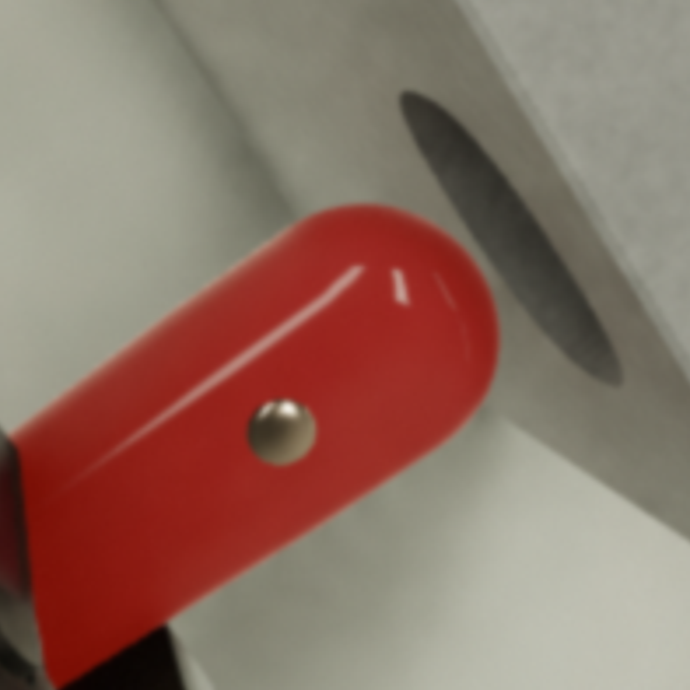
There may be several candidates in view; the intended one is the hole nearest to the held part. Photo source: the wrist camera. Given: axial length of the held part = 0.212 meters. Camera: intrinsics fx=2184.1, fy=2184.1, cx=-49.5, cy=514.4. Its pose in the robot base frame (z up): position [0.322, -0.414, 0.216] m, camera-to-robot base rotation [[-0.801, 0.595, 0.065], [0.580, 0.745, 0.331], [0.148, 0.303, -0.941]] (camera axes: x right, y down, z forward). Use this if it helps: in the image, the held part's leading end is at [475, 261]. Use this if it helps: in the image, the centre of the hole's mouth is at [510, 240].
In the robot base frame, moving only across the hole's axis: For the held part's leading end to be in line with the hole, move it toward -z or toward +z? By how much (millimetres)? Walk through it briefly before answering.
Move toward the bottom of the picture ≈ 0.2 mm, along [0.00, 0.93, 0.38]
Move further from the camera ≈ -0.4 mm, along [0.00, 0.38, -0.93]
z: 0.2 × 0.38 + -0.4 × -0.93 = 0.4 mm
So: +z, 0.4 mm
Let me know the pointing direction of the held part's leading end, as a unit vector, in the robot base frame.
[-0.98, -0.03, 0.17]
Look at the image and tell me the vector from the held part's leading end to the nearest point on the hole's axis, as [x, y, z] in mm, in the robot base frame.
[0.0, 0.1, 0.5]
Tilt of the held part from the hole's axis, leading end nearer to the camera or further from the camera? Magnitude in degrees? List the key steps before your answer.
If it were straight, the held part would be seen about 79° from end-on
It's seen about 89° from end-on
Its rear end leans 89 - 79 = 10° further from the camera, so its leading end points nearer to the camera
So: nearer, 10°
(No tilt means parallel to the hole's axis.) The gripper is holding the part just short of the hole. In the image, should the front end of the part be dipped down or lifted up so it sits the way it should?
up
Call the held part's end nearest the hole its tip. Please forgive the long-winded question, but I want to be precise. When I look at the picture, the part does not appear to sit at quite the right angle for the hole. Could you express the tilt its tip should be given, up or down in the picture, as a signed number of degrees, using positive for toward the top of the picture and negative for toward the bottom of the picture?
+2°
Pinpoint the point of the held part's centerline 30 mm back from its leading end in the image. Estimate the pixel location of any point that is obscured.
[109, 511]
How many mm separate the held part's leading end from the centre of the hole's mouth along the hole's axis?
2.6 mm
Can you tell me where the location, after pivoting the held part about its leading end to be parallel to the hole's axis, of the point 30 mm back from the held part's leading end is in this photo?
[113, 529]
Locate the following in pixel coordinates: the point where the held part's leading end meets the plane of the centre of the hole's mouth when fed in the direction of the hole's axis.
[507, 238]
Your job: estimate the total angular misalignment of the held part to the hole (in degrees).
10°
